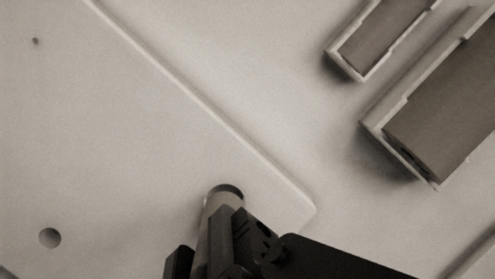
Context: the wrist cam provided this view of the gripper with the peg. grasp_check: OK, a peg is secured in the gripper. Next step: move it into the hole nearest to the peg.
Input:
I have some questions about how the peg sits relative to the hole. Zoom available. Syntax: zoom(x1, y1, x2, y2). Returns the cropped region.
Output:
zoom(190, 160, 290, 260)
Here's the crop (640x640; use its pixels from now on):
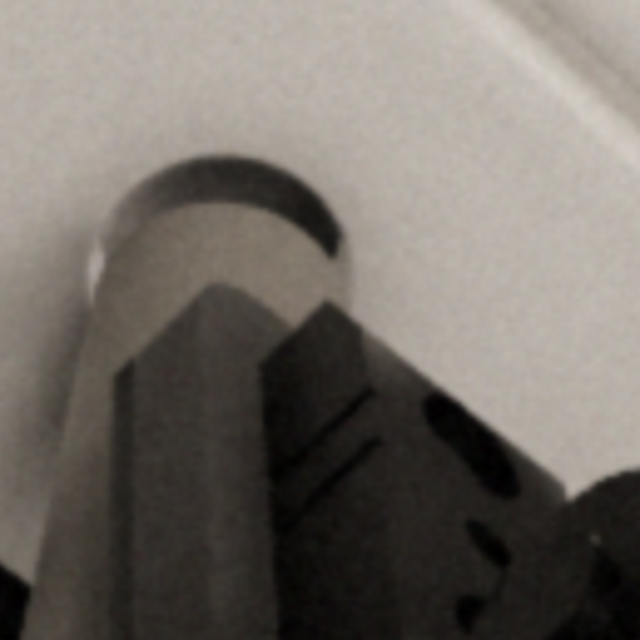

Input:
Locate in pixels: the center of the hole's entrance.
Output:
(221, 283)

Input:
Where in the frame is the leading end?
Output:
(220, 315)

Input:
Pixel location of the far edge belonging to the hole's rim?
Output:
(223, 408)

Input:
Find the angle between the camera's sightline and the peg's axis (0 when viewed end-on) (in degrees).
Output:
28°

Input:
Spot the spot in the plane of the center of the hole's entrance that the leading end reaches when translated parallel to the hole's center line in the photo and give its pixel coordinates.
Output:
(220, 288)

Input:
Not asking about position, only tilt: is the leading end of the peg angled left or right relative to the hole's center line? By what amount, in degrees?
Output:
Right, 4°

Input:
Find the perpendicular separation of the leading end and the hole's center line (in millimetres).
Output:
0.3 mm
